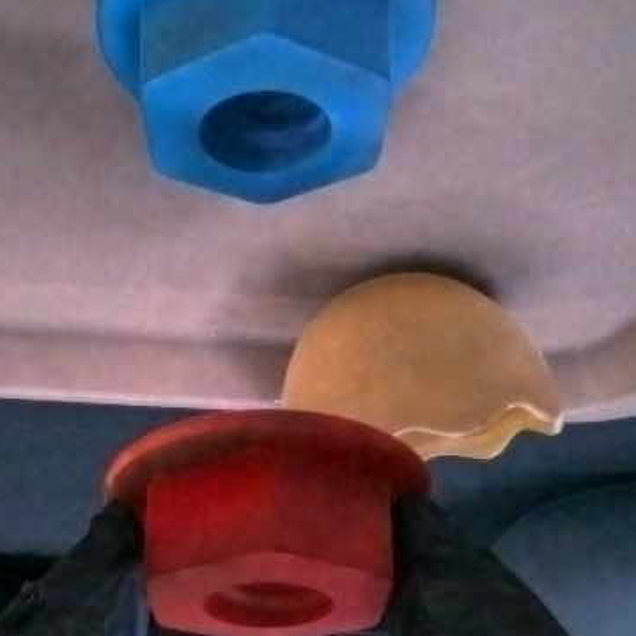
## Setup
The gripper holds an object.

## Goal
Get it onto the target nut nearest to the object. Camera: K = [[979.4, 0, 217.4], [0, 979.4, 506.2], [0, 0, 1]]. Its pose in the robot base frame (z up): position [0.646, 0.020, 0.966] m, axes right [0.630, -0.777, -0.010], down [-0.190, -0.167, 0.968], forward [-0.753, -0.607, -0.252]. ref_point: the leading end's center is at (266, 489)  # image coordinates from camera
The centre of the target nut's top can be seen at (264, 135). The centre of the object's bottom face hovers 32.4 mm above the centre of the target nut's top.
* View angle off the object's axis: 63°
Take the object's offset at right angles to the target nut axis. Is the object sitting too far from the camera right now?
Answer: Yes
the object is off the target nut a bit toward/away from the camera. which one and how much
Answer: away, 15.2 mm
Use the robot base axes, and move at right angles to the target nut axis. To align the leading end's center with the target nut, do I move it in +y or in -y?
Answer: +y
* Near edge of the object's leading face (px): (266, 403)
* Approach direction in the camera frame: [0.01, -0.97, 0.25]
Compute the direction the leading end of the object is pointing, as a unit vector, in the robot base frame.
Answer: [-0.15, -0.13, -0.98]
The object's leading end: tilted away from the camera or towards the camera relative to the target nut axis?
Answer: Away
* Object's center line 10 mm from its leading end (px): (267, 577)
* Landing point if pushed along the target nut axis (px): (266, 217)
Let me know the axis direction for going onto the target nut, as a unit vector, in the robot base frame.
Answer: [0.00, 0.00, -1.00]
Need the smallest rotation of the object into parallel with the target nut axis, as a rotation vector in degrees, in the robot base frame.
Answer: [7, -9, 0]
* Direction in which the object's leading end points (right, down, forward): [0.02, -0.90, 0.44]
